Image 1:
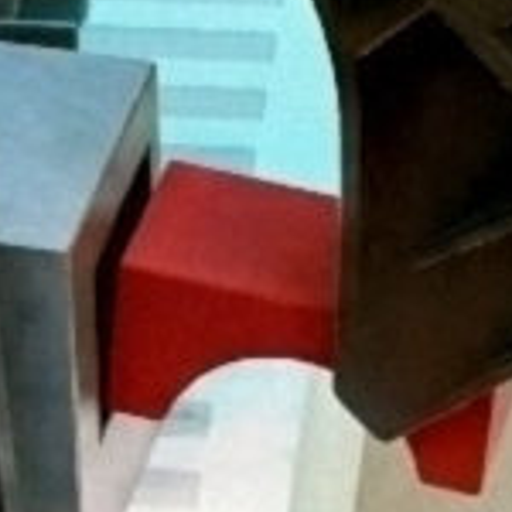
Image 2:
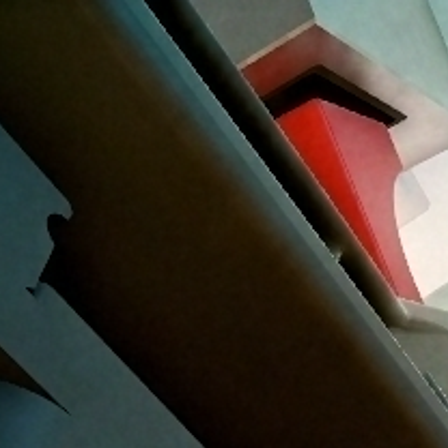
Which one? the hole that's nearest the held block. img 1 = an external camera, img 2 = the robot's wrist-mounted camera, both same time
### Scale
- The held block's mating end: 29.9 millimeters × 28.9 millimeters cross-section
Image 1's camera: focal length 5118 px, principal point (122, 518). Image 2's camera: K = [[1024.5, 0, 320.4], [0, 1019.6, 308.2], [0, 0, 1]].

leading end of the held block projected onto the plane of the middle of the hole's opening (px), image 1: (124, 281)
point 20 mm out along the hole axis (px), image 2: (316, 250)
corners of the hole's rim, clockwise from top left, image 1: (148, 153), (153, 312), (101, 432), (94, 271)

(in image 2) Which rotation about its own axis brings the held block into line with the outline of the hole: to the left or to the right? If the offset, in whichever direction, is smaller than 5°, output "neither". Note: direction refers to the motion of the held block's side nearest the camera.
neither
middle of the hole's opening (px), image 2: (278, 143)
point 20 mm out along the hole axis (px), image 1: (249, 308)
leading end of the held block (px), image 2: (277, 151)
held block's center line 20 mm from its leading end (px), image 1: (260, 311)
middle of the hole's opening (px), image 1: (124, 292)

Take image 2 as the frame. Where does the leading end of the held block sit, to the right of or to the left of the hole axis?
left

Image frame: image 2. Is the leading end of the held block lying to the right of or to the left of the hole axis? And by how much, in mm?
0.7 mm left
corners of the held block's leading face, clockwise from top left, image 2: (158, 182), (315, 94), (386, 122), (246, 196)

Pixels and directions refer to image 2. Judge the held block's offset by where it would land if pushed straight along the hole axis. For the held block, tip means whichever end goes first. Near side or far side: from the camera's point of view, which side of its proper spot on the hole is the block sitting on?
Near side
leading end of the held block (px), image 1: (137, 283)

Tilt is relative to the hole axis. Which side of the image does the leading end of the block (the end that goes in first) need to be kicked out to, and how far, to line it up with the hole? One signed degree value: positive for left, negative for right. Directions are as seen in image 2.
-2°

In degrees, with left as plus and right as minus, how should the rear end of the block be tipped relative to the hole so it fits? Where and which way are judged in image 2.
+2°
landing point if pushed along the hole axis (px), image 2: (273, 140)

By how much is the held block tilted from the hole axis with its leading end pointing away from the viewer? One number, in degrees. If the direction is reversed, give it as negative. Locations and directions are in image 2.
-6

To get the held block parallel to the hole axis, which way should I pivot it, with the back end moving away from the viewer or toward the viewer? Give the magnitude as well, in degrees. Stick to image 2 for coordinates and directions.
6° toward
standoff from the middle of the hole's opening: 2.0 mm

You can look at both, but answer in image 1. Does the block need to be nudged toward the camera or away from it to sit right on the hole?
Away from it

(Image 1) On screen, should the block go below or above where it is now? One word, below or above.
below

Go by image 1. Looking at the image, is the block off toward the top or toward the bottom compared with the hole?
It's off toward the top of the image.
